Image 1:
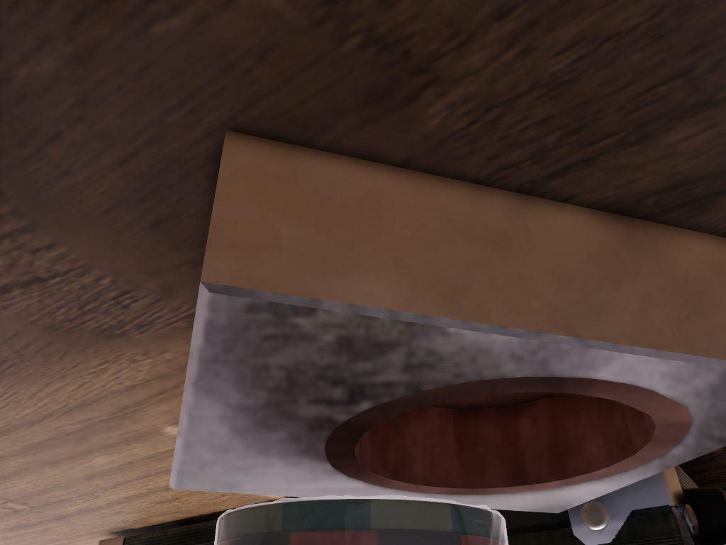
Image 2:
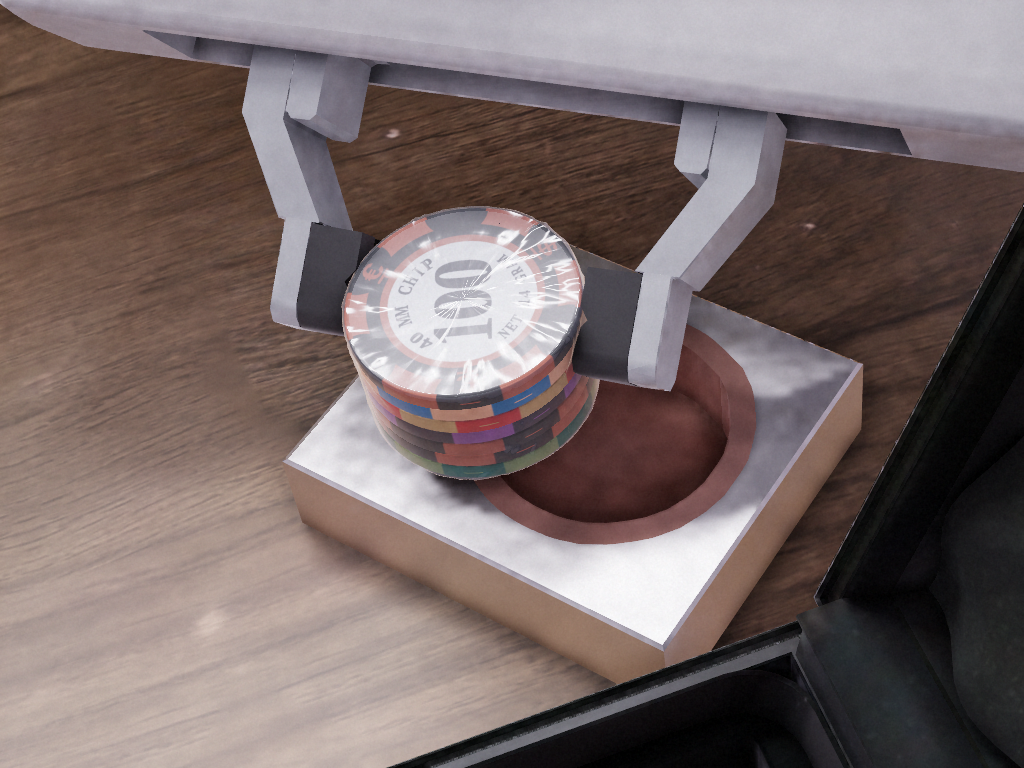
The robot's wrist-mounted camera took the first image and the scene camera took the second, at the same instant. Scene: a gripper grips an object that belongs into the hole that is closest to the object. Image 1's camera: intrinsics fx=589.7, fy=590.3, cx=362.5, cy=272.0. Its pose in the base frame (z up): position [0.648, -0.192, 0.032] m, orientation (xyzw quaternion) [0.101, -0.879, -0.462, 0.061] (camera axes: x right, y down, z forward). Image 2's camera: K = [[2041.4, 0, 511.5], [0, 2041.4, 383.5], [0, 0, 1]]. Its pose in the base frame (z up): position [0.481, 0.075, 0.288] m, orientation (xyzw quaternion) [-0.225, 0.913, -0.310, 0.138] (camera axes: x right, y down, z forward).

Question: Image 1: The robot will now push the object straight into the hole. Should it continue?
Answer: No. Swing the object's back end 3.9° toward the camera, pivoting on its leading end. Shift the object 21.2 mm right. Then slide it straight in.
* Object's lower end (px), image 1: (361, 517)
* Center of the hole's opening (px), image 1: (499, 450)
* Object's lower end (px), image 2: (485, 384)
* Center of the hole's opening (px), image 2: (607, 421)
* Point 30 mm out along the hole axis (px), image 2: (593, 310)
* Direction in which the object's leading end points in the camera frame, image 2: [0.14, 0.58, 0.80]
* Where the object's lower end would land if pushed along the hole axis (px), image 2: (491, 414)
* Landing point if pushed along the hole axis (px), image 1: (360, 457)
